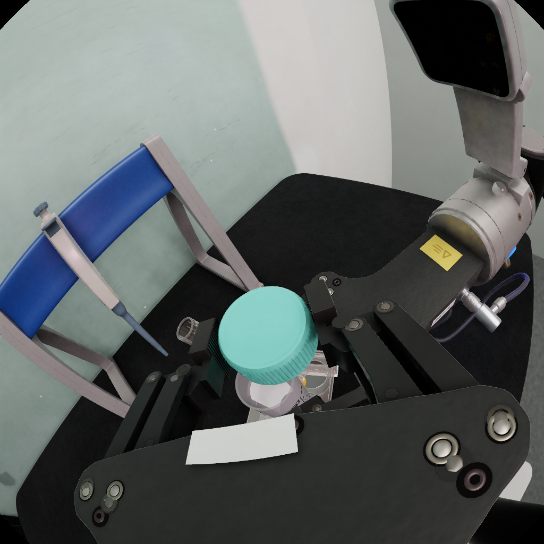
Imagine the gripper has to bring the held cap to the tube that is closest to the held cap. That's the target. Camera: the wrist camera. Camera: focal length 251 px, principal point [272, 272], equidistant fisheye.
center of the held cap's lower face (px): [272, 341]
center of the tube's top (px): [263, 381]
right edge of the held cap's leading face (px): [318, 334]
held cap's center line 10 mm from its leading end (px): [263, 329]
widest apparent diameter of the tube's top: 61 px
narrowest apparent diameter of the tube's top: 56 px
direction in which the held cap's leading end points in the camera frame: [0.31, 0.62, 0.72]
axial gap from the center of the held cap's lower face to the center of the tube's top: 0.0249 m
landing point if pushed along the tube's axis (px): [287, 362]
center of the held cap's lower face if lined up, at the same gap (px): [243, 363]
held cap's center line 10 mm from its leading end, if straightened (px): [265, 329]

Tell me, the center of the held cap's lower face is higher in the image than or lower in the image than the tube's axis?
higher

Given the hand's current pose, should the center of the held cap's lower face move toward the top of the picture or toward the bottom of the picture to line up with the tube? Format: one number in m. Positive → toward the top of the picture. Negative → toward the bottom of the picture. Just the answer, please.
-0.0081

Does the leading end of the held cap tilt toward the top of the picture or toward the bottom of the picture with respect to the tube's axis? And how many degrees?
0 deg

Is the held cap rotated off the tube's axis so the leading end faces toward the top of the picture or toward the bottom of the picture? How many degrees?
0 deg

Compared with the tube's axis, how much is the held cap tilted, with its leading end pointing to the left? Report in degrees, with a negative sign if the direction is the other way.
-3

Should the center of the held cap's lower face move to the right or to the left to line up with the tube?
left

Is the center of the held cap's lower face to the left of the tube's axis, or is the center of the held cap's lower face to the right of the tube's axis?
right
